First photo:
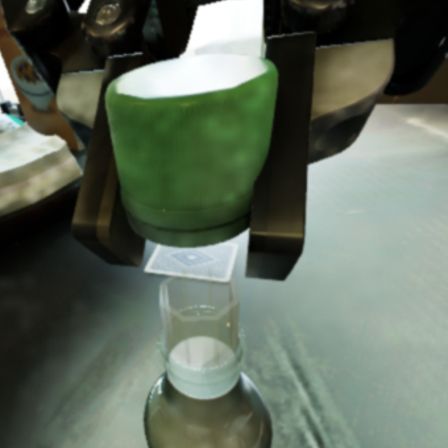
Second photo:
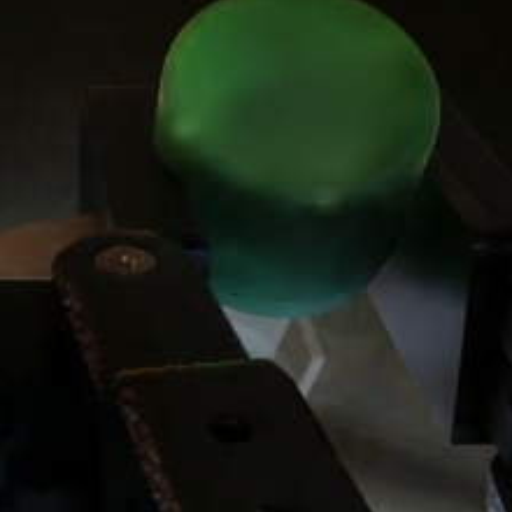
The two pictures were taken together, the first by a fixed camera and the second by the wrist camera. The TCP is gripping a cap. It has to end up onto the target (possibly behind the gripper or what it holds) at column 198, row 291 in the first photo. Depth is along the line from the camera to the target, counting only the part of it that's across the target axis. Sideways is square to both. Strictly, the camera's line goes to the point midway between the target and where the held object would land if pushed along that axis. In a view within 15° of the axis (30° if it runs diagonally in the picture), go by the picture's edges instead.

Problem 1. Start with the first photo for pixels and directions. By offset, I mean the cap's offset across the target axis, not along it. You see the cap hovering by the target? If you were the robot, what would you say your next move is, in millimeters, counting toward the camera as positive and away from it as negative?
-3.6 mm

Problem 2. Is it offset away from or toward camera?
Toward

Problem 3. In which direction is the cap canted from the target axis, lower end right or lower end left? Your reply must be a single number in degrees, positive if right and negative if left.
-2

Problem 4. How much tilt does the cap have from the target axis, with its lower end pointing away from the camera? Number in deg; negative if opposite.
3
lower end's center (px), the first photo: (190, 207)
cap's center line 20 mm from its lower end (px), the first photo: (187, 94)
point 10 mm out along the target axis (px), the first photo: (196, 260)
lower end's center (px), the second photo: (268, 211)
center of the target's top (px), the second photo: (234, 345)
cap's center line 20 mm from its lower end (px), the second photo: (297, 101)
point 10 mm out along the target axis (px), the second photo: (249, 309)
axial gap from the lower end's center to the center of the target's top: 26.1 mm
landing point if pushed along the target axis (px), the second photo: (227, 316)
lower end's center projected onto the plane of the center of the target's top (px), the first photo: (197, 301)

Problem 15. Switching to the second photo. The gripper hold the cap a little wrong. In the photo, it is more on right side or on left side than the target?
Left side

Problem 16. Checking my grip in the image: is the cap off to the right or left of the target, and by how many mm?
Left, 1.9 mm
